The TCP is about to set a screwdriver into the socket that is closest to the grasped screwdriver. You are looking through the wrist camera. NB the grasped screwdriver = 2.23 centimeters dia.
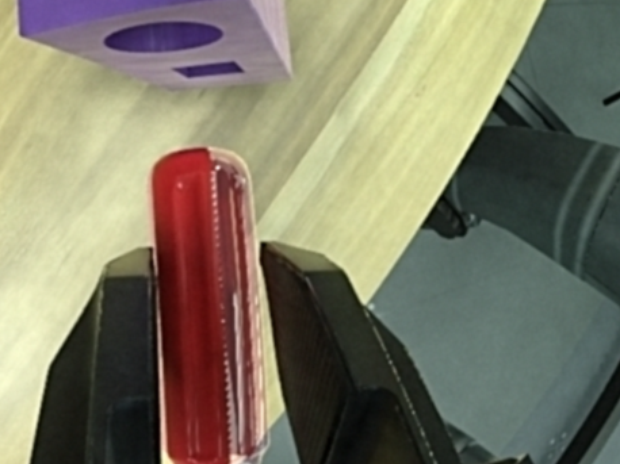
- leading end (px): (196, 157)
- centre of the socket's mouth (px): (163, 38)
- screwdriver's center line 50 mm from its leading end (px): (212, 392)
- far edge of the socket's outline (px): (165, 52)
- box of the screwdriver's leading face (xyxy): [153, 142, 239, 169]
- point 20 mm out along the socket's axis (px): (170, 134)

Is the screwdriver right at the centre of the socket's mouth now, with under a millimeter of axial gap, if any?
no
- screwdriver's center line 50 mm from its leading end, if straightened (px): (208, 375)

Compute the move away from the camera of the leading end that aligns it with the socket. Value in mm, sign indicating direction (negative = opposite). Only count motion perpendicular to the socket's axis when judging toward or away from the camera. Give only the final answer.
-7.9

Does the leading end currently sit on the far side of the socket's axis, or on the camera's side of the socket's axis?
far side

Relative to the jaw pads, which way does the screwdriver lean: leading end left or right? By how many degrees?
0°

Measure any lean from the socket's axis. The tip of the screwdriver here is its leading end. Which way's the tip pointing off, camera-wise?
Away from the camera.

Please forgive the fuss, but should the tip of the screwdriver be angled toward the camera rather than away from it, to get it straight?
Yes
